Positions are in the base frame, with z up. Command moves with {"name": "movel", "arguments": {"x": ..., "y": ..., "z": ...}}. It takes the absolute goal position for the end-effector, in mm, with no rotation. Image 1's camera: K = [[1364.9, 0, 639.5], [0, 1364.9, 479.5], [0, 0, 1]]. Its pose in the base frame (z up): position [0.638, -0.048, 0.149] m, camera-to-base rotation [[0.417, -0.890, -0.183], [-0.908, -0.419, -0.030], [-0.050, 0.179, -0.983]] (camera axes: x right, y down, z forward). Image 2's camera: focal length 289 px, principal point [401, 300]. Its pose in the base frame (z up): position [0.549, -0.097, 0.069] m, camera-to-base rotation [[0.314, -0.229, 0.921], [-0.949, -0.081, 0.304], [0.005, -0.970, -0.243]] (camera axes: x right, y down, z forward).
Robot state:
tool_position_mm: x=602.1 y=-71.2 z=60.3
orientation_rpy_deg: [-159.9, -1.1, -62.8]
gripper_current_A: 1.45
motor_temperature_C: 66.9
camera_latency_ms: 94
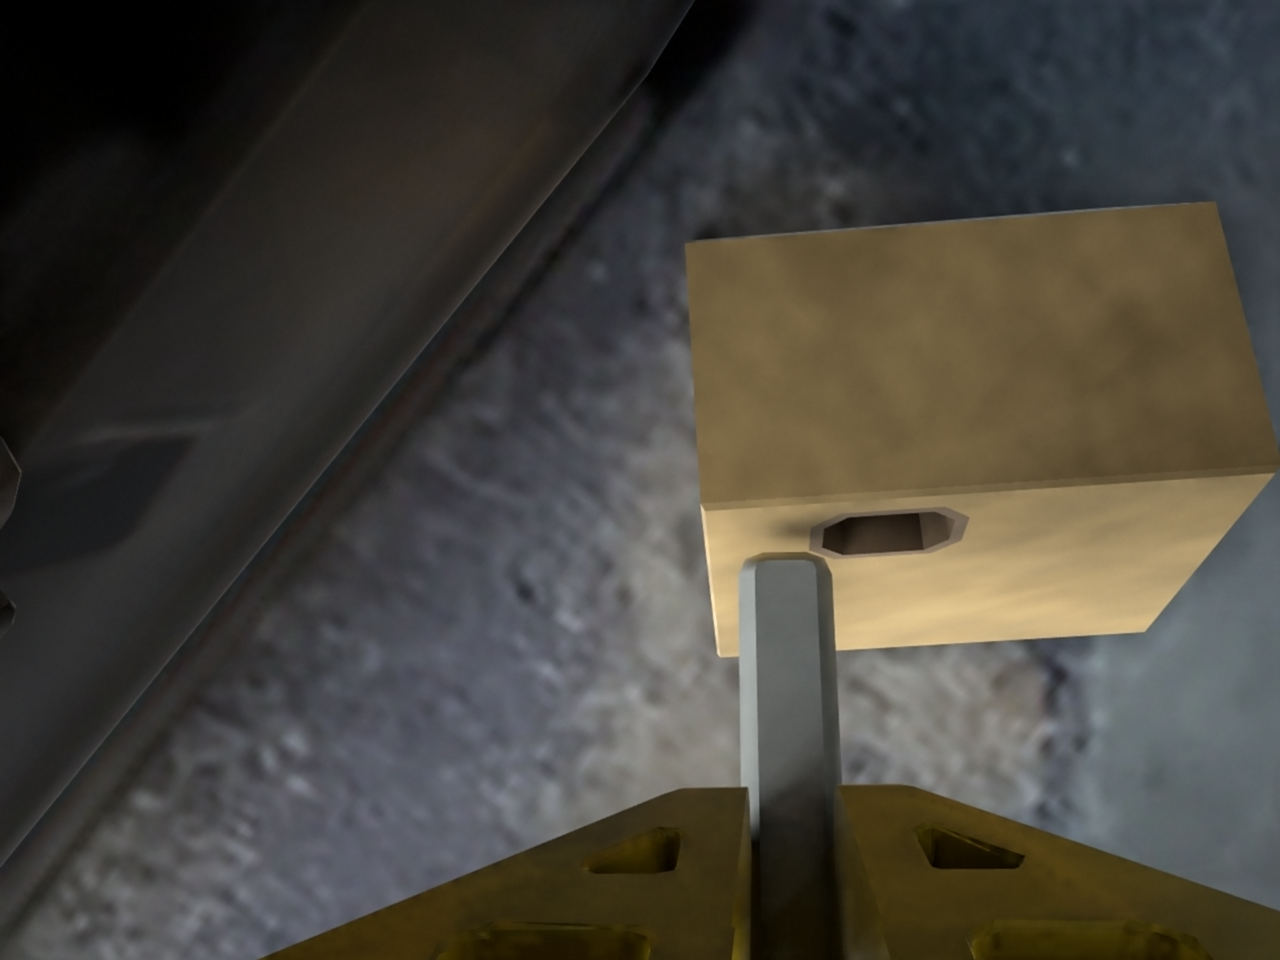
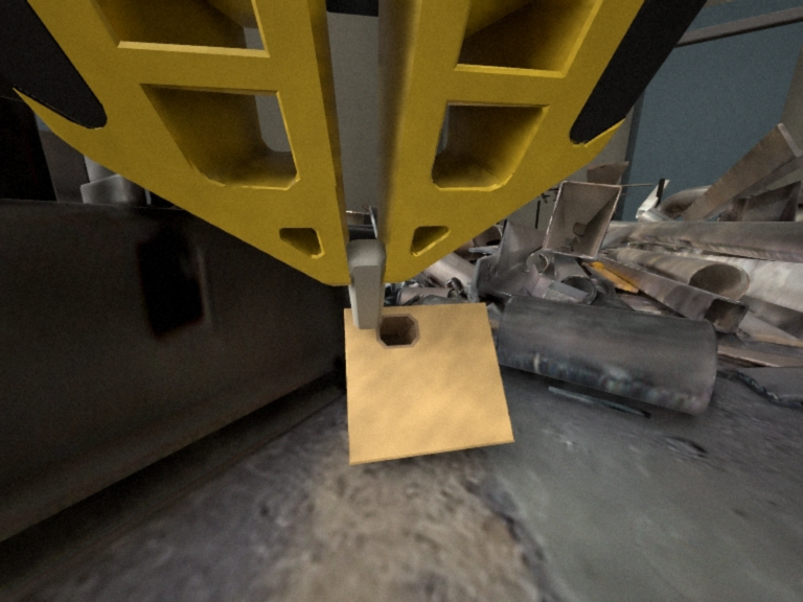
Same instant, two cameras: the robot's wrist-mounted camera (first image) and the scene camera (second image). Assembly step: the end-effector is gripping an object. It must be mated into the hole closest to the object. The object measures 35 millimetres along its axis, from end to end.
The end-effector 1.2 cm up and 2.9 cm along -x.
{"name": "movel", "arguments": {"x": 573.1, "y": -71.2, "z": 72.3}}

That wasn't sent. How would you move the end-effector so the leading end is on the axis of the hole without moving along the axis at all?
{"name": "movel", "arguments": {"x": 605.1, "y": -79.3, "z": 58.3}}
